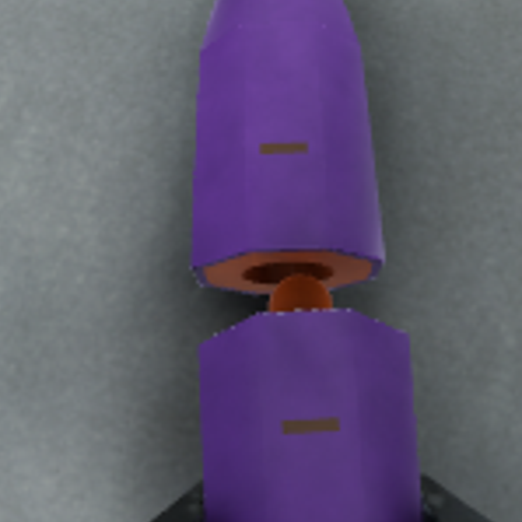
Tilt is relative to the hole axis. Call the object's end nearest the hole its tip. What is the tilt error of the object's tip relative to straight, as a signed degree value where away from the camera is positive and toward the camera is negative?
+17°
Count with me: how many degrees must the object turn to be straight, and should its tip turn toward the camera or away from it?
17 degrees, toward the camera.
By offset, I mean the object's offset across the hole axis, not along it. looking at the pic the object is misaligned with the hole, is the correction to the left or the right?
to the left
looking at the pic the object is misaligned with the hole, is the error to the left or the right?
to the right
